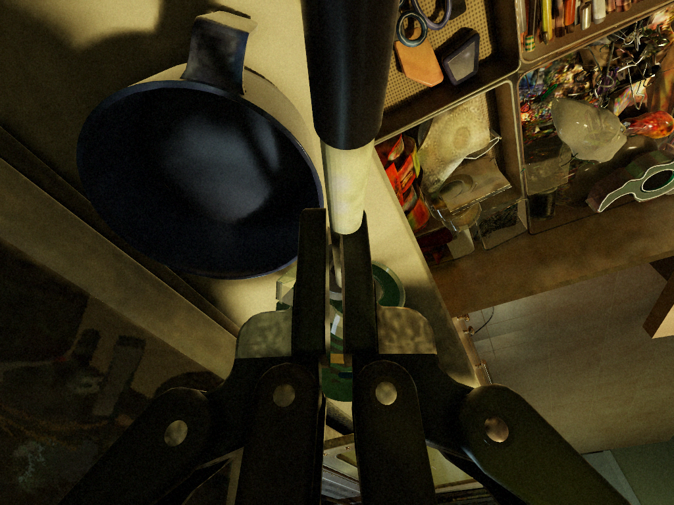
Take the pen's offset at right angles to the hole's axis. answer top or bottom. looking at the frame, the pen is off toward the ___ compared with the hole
bottom

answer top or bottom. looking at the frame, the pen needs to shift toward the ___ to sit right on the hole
top

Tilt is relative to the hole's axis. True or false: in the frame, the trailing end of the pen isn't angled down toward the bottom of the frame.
True

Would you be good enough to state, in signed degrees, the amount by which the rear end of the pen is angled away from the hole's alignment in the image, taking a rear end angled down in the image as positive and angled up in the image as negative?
-2°

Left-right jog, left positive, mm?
1.8 mm

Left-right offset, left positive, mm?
-1.8 mm

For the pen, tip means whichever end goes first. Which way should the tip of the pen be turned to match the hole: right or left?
Left

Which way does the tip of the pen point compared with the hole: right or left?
Right
